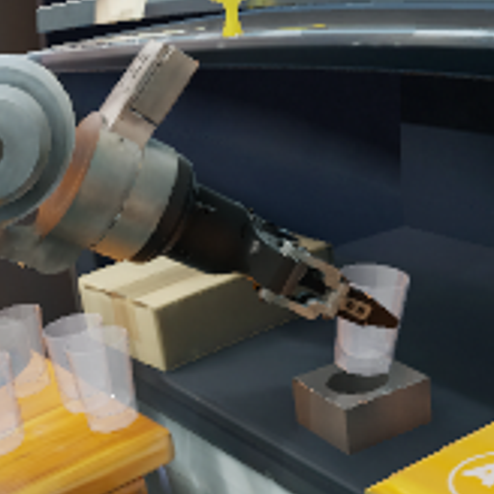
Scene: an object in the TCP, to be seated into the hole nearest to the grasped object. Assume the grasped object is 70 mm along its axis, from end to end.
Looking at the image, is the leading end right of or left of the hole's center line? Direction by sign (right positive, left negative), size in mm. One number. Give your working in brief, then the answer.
Leading end at [363, 364], hole at [357, 380]
Gap along the axis ≈ 3.1 mm
Pushed straight in, it lands at [363, 368]
Its miss has a component of 7.0 px right
Scale that way ≈ 1.36 px/mm
Offset = 7.0 / 1.36 = 5.1 mm
=> 5.1

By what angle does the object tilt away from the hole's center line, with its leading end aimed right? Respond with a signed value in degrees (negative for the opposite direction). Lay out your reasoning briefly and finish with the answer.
Leading end at [363, 364]
50 mm back along its center line: [370, 301]
If it were straight, that would be at [358, 301]
The difference has a component of 11.8 px right
At about 1.39 px/mm, that's 11.8 / 1.39 = 8.5 mm
Its rear end leans asin(8.5 / 50) = 10° that way, so its leading end points left
=> -10

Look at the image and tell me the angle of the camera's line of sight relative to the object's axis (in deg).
65°

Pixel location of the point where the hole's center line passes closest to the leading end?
[357, 376]
